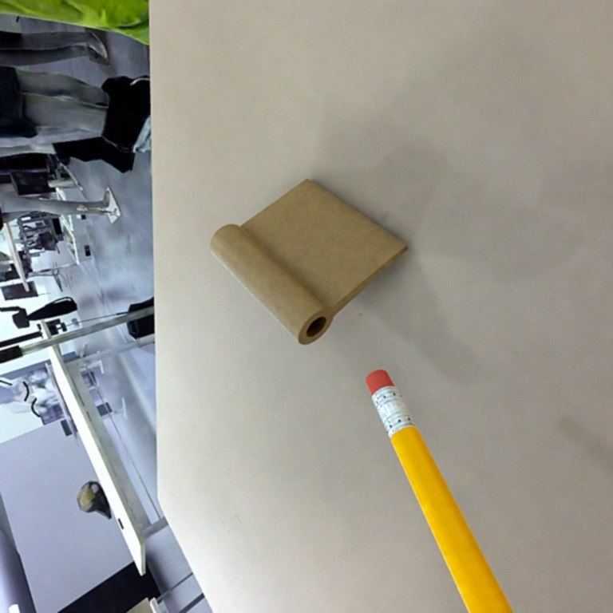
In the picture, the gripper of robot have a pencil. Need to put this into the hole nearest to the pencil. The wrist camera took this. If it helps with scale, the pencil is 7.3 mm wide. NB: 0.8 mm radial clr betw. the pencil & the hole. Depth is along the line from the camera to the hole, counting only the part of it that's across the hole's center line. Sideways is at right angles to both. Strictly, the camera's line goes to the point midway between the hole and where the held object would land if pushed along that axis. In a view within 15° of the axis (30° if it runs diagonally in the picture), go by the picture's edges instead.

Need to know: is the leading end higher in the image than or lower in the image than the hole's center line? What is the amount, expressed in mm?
Higher, 2 mm
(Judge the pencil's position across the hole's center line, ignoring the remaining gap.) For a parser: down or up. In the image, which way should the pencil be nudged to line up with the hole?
down
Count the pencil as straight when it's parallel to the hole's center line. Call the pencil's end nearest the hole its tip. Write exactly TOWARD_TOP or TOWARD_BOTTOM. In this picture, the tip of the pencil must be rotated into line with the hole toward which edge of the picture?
TOWARD_BOTTOM
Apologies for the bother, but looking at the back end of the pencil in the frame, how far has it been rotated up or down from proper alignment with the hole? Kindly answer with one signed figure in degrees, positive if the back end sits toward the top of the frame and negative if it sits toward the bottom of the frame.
-17.9°
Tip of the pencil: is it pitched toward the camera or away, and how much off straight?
Away, 18.2°
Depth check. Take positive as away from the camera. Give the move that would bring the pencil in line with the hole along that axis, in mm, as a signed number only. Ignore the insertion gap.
+9
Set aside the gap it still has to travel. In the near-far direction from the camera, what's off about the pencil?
It's too near the camera.
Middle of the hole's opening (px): (316, 327)
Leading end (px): (375, 376)
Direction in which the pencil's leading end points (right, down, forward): [-0.25, -0.65, 0.72]
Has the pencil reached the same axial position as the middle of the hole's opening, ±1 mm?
No
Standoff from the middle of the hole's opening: 29 mm
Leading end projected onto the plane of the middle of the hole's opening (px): (310, 314)
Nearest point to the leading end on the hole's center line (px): (377, 386)
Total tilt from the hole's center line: 25.3°
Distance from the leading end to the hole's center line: 9 mm
